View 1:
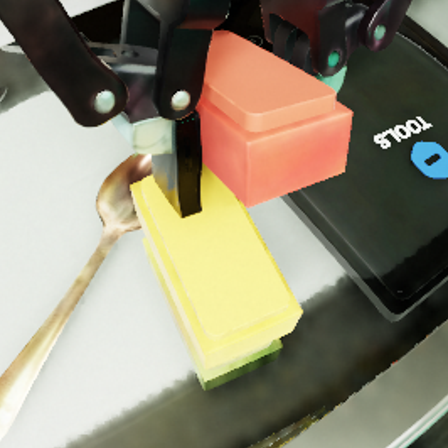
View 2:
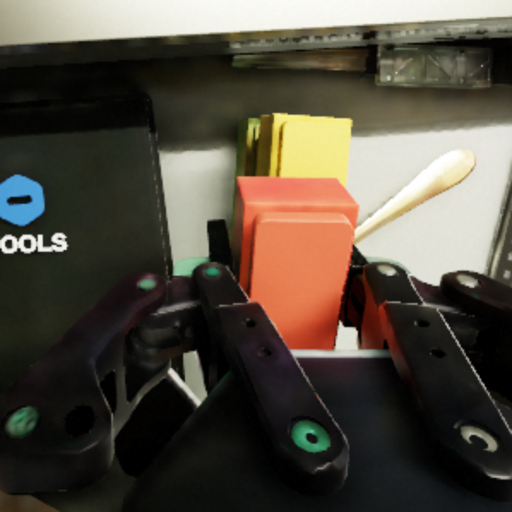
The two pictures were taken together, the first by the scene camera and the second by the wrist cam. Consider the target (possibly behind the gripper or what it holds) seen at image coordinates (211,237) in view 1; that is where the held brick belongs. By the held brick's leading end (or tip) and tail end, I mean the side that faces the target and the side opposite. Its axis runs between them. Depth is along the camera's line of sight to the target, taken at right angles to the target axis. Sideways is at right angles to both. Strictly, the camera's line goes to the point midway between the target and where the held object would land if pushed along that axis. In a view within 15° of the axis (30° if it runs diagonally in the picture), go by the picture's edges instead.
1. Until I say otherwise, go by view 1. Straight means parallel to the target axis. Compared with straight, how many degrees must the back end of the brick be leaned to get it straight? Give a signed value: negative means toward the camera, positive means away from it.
-19°
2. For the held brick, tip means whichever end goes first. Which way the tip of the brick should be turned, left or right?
It should be turned to the left.
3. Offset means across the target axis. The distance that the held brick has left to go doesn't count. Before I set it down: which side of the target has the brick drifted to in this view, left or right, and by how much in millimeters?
Right, 6 millimeters
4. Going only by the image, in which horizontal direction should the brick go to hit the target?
Leftward
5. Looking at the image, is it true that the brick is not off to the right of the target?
No
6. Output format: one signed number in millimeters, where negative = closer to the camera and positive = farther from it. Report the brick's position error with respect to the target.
26
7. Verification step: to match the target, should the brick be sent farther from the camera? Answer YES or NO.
NO
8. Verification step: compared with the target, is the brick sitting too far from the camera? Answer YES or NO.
YES
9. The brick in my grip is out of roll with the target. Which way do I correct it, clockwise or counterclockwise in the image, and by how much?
Clockwise, by 4°.
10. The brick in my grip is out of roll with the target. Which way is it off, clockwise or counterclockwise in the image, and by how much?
Counterclockwise, by 4°.
